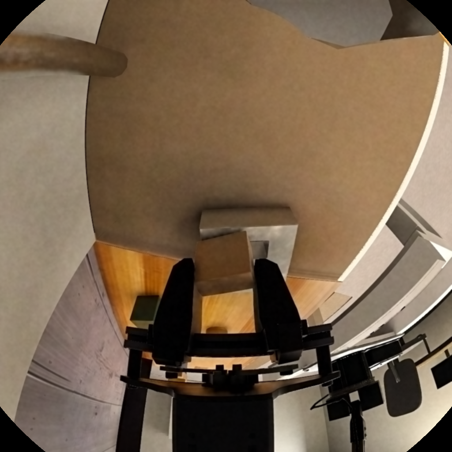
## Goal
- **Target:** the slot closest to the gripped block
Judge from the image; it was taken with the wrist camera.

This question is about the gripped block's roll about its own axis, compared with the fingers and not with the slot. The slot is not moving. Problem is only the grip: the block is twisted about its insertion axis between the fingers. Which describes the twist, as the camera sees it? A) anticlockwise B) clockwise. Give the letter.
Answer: A
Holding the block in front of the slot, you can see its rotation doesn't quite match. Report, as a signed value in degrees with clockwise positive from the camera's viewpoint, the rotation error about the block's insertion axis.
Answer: -15 degrees
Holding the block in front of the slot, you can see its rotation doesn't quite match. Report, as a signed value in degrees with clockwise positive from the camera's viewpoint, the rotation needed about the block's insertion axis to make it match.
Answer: +15 degrees
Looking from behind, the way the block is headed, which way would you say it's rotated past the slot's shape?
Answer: Counterclockwise.
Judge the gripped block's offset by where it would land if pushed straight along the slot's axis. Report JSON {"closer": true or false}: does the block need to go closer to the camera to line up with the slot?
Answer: {"closer": false}
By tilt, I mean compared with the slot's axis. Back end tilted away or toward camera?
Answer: away
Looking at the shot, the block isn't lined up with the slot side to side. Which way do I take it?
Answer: Right
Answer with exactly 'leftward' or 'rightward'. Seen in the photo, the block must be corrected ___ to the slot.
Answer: rightward
